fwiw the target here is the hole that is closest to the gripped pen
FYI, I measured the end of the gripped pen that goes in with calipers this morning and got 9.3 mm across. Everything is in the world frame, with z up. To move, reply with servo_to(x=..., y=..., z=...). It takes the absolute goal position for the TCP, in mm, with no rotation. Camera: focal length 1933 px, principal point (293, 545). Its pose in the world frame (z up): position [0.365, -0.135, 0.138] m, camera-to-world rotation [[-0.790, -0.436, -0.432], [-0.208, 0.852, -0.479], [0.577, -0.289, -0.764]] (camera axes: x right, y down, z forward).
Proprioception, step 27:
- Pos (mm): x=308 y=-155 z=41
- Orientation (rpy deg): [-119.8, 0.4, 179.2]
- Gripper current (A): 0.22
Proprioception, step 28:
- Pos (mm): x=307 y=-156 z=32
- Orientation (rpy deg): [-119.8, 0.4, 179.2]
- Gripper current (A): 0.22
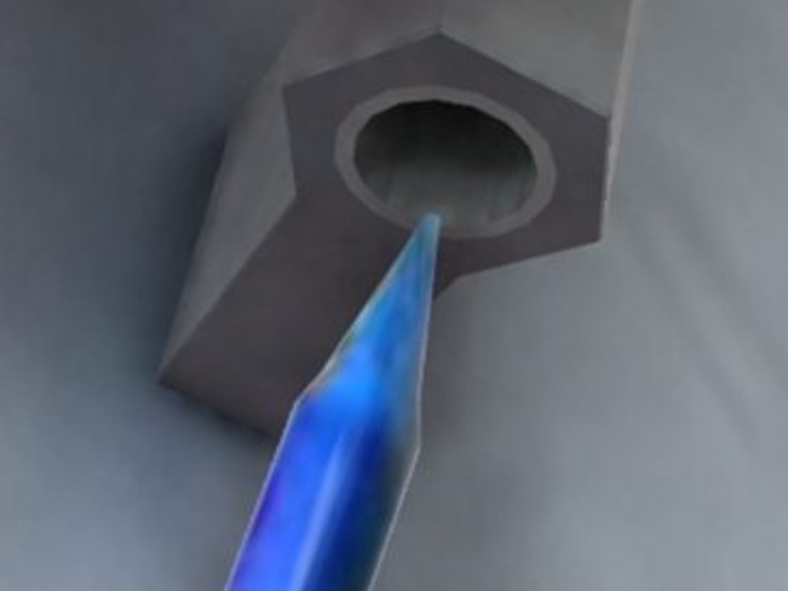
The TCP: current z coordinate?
32 mm

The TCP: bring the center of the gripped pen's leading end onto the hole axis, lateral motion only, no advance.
servo_to(x=308, y=-156, z=34)

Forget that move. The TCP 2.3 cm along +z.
servo_to(x=307, y=-156, z=55)
